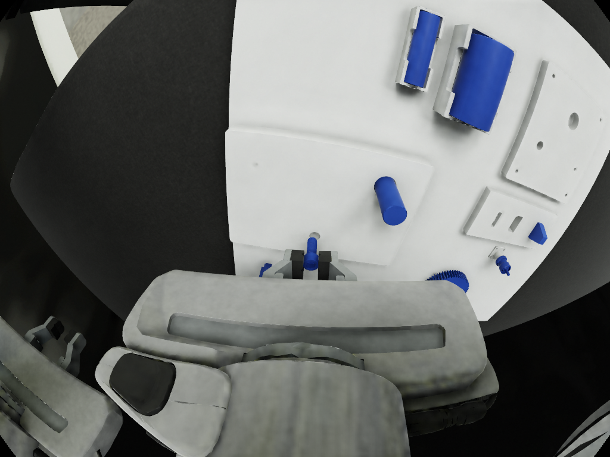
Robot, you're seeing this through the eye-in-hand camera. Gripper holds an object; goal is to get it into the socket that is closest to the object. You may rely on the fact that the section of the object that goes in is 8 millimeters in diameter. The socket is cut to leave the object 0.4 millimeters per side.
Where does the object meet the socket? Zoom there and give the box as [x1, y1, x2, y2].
[250, 210, 350, 310]
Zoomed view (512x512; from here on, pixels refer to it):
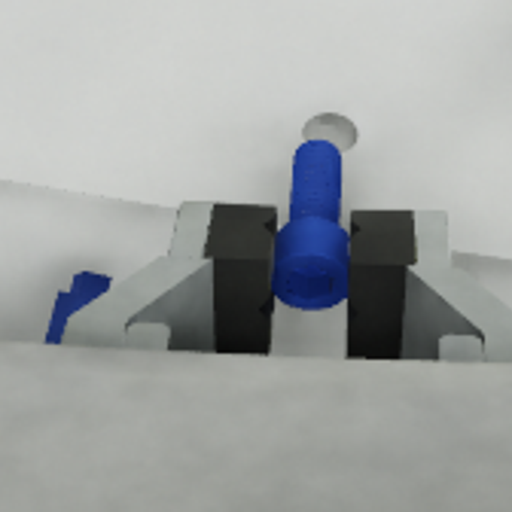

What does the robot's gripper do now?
Move the object 1.7 mm to the right and 2.8 mm nearer to the camera. Then guide it straight in.
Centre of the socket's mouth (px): (330, 134)
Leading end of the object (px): (318, 157)
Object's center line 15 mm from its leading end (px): (314, 221)
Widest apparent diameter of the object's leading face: 49 px
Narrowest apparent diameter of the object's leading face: 36 px
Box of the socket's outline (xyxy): [303, 114, 357, 155]
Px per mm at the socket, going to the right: 6.1
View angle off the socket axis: 41 degrees
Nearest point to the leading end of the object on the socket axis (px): (329, 146)
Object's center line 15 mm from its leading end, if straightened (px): (312, 222)
